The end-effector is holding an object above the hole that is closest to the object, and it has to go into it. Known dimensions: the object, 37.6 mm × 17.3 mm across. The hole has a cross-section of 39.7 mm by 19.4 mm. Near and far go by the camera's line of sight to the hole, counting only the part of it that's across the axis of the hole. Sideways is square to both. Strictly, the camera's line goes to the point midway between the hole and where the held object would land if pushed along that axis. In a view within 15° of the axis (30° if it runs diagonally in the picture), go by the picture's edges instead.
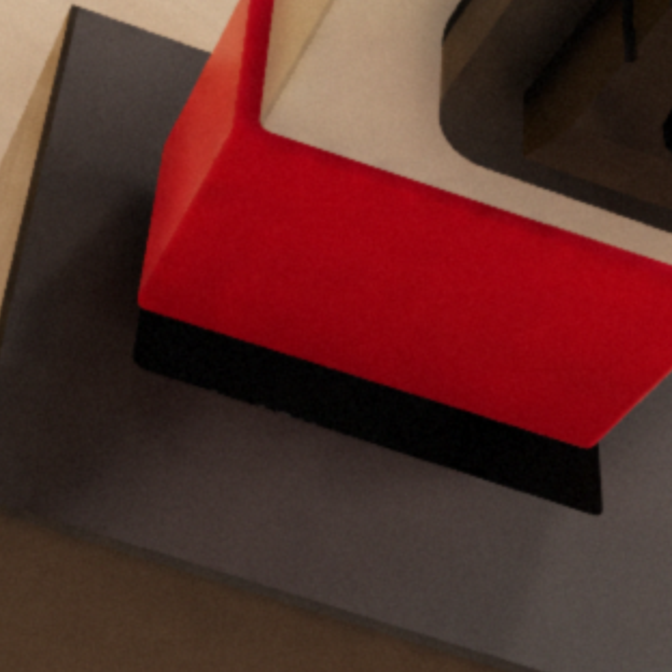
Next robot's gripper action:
Shift the object 3 mm right. Then push it straight in.

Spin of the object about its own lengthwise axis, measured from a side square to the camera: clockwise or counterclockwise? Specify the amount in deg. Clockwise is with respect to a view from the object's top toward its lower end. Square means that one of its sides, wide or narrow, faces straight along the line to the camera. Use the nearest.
counterclockwise, 25°
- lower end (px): [370, 295]
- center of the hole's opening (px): [376, 343]
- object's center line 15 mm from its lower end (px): [456, 179]
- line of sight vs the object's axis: 44°
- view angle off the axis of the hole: 44°
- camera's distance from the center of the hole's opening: 13.9 cm
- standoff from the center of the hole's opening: 4 mm
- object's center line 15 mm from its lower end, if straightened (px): [461, 180]
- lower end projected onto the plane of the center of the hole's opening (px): [350, 321]
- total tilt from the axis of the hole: 1°
